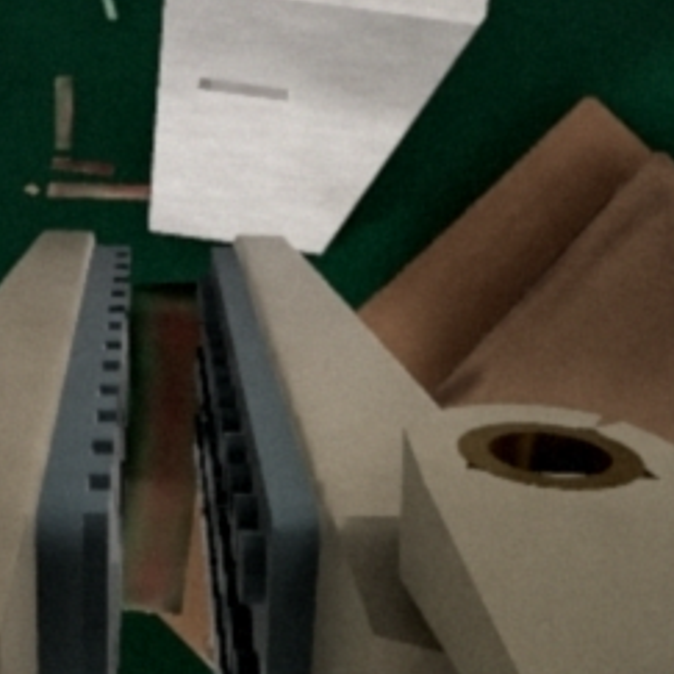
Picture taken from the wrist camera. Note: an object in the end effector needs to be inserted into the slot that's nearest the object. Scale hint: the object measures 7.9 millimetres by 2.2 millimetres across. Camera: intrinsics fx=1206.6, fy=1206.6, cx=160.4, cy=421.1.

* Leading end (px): (179, 277)
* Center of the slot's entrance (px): (244, 89)
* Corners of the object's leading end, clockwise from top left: (134, 269), (223, 279), (222, 284), (136, 275)
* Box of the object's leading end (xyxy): [134, 269, 223, 284]
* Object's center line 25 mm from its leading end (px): (146, 558)
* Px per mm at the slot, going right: 10.7
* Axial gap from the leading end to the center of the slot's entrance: 19.1 mm
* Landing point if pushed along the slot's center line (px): (206, 71)

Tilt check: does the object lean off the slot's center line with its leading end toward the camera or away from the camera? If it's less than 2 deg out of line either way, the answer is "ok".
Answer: ok

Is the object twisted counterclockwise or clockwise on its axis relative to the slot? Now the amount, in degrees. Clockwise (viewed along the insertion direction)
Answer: Counterclockwise, 3 deg

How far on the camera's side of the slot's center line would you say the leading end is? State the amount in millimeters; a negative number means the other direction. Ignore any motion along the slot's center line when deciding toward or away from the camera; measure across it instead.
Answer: 3.3

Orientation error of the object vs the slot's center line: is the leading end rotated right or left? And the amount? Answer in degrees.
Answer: Left, 1 deg

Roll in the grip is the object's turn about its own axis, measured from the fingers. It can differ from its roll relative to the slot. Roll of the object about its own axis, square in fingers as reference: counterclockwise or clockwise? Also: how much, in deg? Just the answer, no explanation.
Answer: Counterclockwise, 3 deg
